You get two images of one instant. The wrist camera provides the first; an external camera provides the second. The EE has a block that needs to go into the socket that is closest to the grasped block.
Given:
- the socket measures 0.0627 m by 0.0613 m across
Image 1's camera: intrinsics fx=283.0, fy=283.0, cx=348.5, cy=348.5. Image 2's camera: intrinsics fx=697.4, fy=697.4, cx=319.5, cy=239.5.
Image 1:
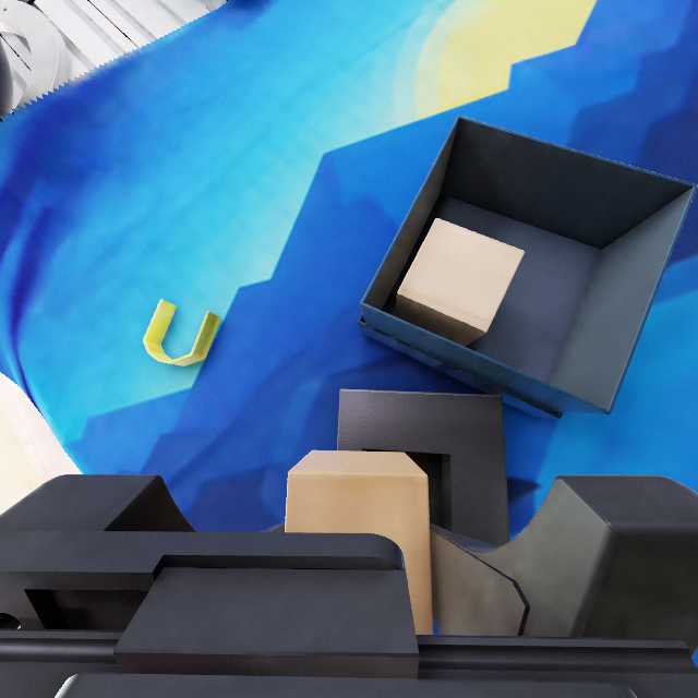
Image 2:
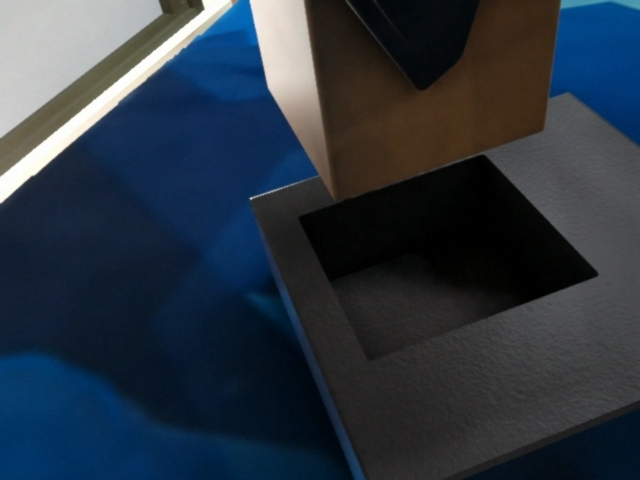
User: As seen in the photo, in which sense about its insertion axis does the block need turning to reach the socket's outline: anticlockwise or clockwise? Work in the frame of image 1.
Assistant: clockwise
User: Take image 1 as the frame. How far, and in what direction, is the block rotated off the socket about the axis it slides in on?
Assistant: 2 degrees counterclockwise
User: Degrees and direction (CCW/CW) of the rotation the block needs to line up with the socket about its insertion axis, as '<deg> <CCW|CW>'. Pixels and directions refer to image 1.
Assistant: 2 CW
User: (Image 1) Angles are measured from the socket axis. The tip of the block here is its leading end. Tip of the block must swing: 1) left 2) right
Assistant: 2
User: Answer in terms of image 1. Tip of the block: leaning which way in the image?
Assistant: Left
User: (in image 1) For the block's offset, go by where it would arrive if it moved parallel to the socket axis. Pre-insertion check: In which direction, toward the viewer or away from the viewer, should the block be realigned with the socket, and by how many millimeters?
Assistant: Away from the viewer, 4.3 mm
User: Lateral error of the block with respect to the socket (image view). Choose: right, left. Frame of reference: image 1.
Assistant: Left
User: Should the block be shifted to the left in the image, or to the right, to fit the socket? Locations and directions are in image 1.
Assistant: It should be shifted to the right.
